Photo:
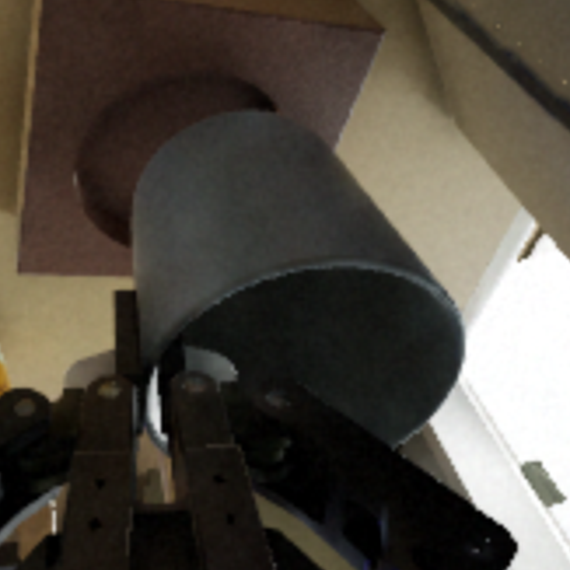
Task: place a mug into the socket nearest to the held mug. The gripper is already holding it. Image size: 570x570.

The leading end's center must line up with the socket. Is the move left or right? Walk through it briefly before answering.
Leading end at (236, 205), socket at (184, 171)
Gap along the axis ≈ 21.5 mm
Pushed straight in, it lands at (223, 172)
Its miss has a component of 35.3 px right
Scale that way ≈ 2.56 px/mm
Offset = 35.3 / 2.56 = 13.8 mm
Answer: left
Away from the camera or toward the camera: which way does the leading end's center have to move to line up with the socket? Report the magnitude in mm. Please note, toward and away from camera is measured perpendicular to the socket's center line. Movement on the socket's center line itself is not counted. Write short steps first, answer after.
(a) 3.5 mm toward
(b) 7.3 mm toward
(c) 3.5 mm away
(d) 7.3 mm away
Leading end at (236, 205), socket at (184, 171)
Gap along the axis ≈ 21.5 mm
Pushed straight in, it lands at (223, 172)
Its miss has a component of 14.9 px away from the camera
Scale that way ≈ 2.04 px/mm
Offset = 14.9 / 2.04 = 7.3 mm
Answer: b
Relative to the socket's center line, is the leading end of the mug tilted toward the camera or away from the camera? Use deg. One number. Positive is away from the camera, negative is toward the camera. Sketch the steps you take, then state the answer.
Leading end at (236, 205)
50 mm back along its center line: (269, 293)
If it were straight, that would be at (276, 300)
The difference has a component of 8.9 px toward the camera
At about 2.1 px/mm, that's 8.9 / 2.1 = 4.2 mm
Its back end leans asin(4.2 / 50) = 5° that way, so its leading end points away from the camera
Answer: 5
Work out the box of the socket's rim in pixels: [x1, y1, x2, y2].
[74, 70, 291, 253]
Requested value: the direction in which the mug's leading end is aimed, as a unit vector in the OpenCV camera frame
[-0.11, -0.60, 0.79]
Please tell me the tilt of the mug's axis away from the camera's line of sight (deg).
36
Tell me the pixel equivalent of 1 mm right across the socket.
2.6
